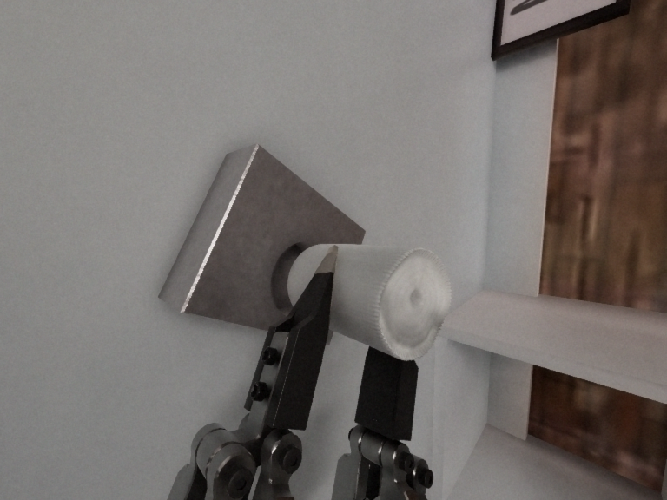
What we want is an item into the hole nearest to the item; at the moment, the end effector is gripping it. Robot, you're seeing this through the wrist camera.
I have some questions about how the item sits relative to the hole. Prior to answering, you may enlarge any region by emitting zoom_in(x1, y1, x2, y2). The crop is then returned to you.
zoom_in(250, 170, 530, 450)
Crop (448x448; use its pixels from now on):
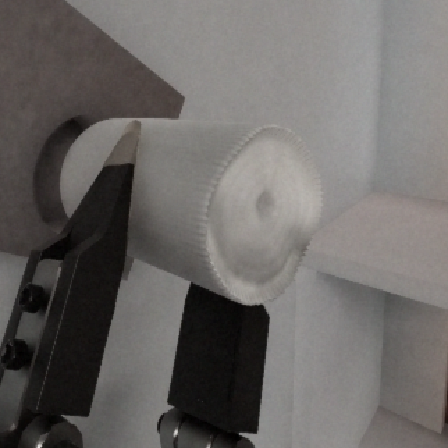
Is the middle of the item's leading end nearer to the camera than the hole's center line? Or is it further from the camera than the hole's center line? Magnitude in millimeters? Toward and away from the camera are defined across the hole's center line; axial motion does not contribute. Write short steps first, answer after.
Leading end at [111, 178], hole at [84, 175]
Gap along the axis ≈ 12.0 mm
Pushed straight in, it lands at [86, 172]
Its miss has a component of 1.7 px further from the camera
Scale that way ≈ 2.21 px/mm
Offset = 1.7 / 2.21 = 0.8 mm
So: Further, 0.8 mm
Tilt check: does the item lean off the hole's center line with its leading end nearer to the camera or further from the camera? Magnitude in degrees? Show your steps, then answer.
Leading end at [111, 178]
50 mm back along its center line: [225, 203]
If it were straight, that would be at [252, 210]
The difference has a component of 23.5 px nearer to the camera
At about 2.09 px/mm, that's 23.5 / 2.09 = 11.2 mm
Its back end leans asin(11.2 / 50) = 13° that way, so its leading end points further from the camera
So: Further, 13 degrees
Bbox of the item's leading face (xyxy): [57, 119, 157, 236]
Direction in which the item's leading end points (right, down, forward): [-0.56, -0.02, 0.83]
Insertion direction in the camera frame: [-0.73, -0.08, 0.68]
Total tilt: 13 degrees
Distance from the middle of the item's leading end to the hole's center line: 1.4 mm
